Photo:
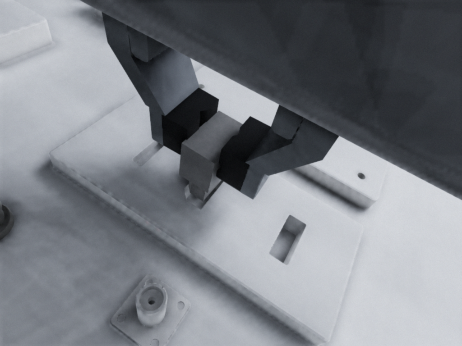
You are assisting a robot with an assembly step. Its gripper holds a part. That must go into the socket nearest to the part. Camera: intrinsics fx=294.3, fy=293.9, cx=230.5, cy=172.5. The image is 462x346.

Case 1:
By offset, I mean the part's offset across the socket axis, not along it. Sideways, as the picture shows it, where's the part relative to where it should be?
Too far right
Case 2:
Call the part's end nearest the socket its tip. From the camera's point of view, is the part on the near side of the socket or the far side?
The far side.
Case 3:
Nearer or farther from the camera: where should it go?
nearer
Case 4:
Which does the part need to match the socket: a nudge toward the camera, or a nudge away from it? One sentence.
It needs a nudge toward the camera.
